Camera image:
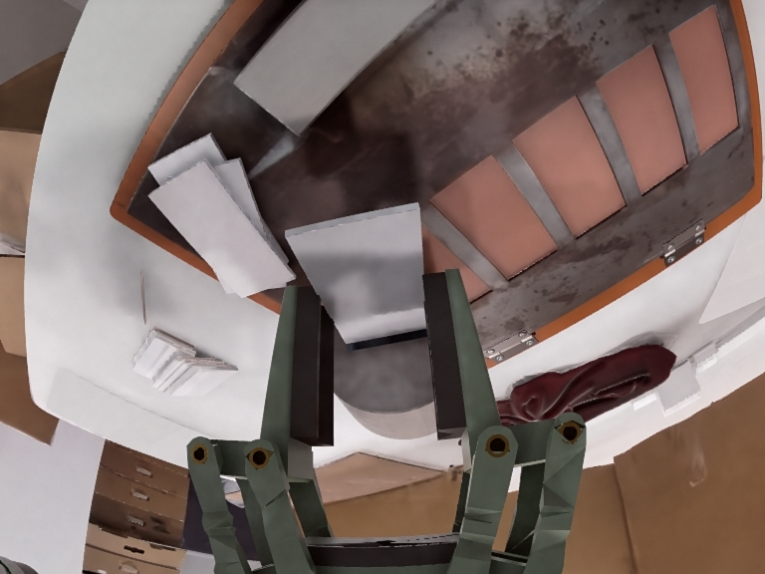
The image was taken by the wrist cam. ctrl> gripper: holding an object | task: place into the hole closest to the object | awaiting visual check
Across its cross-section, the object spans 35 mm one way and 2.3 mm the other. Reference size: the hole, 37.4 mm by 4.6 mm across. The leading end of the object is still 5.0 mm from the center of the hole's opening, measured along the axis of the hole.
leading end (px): (385, 334)
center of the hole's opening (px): (393, 338)
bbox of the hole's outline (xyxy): [352, 325, 437, 350]
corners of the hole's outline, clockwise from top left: (352, 341), (435, 325), (437, 334), (352, 350)
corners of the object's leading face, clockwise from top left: (345, 339), (425, 323), (426, 328), (346, 343)
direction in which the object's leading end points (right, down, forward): [0.12, 0.49, 0.86]
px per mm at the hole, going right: 2.3
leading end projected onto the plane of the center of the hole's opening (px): (388, 340)
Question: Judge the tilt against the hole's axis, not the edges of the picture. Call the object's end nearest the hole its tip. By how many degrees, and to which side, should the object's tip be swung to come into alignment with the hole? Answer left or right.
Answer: 2 degrees, right
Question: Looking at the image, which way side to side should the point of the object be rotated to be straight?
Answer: Right
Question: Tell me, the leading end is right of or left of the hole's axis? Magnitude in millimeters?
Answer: left, 2.6 mm
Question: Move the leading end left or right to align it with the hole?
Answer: right
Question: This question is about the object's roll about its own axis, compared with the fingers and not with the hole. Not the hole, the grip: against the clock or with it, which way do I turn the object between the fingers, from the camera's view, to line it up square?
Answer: with
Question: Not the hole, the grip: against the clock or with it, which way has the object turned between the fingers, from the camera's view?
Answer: against
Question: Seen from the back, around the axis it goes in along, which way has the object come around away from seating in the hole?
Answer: Counterclockwise
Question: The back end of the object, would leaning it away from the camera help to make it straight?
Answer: Yes
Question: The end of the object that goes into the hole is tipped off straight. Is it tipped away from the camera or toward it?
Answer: away
